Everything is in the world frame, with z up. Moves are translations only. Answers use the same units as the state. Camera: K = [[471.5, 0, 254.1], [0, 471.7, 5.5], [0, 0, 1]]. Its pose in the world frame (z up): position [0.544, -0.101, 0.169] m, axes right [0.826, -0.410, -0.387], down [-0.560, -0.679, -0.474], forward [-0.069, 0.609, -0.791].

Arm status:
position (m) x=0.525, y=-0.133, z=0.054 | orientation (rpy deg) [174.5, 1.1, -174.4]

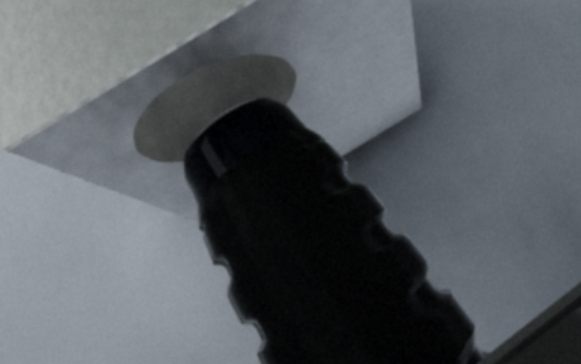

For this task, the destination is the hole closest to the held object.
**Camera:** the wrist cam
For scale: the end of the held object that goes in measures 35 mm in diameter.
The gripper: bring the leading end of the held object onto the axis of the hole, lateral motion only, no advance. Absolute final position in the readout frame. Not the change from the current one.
x=0.526, y=-0.133, z=0.057
